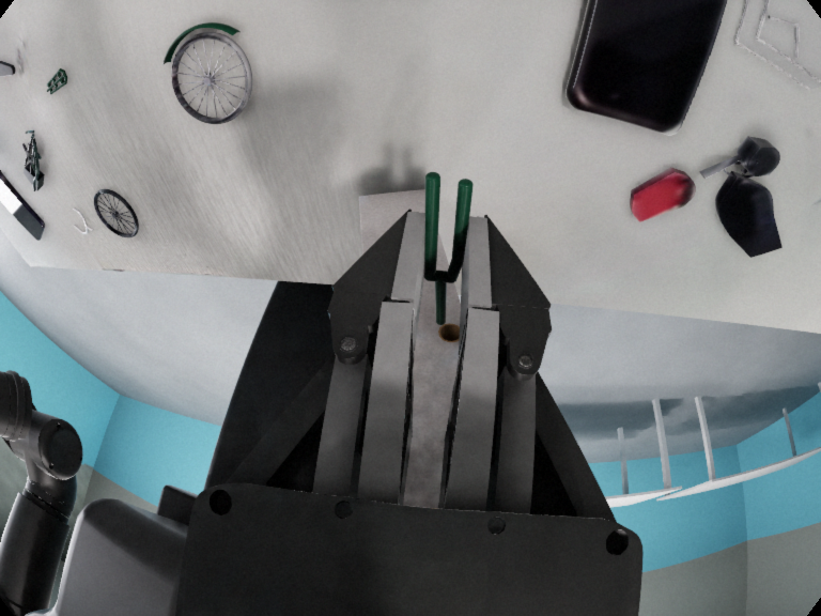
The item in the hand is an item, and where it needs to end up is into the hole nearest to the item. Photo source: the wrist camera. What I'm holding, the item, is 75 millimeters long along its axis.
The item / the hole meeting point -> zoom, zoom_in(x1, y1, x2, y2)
zoom_in(390, 270, 500, 380)
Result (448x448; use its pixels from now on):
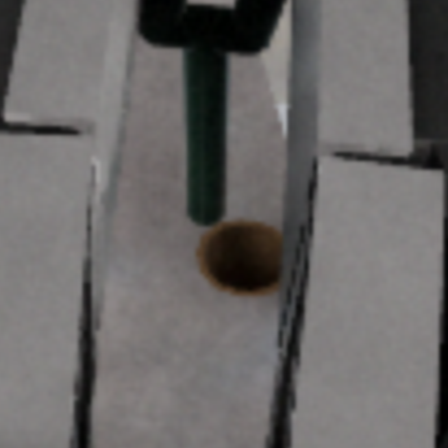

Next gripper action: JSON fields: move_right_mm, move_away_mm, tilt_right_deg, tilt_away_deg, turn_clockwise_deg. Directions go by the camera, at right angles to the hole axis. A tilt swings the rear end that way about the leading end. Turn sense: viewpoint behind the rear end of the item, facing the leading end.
{"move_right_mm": 5.1, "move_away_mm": -2.4, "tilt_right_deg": 1, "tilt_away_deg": 0, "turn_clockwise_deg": 0}
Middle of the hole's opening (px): (245, 257)
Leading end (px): (205, 213)
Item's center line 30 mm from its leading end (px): (218, 31)
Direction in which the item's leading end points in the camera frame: [0.03, 0.61, 0.80]
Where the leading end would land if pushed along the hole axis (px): (203, 234)
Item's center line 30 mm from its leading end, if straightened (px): (222, 32)
